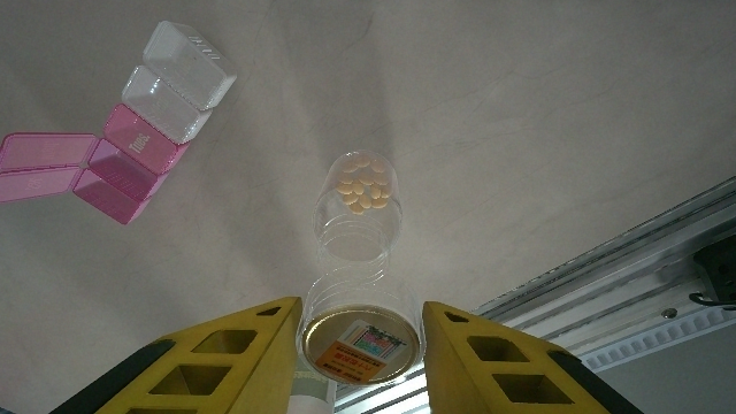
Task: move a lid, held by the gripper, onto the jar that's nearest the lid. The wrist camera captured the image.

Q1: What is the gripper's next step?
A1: Shift the lid 5.7 mm to the left and 5.7 mm away from the viewer. Then guide it straight on.
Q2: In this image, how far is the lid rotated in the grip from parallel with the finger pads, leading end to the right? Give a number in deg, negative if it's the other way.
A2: +1.4
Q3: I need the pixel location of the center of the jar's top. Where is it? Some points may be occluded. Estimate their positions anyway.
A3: [352, 262]
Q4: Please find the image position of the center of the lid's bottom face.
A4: [362, 310]
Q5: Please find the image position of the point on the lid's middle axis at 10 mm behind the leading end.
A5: [361, 335]
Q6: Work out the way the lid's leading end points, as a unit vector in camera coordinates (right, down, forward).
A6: [0.03, -0.45, 0.89]
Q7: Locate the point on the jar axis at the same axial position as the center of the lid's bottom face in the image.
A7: [345, 320]
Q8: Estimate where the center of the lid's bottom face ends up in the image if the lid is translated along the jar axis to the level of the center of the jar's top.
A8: [366, 253]
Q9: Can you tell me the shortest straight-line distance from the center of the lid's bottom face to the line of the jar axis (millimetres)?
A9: 8.1
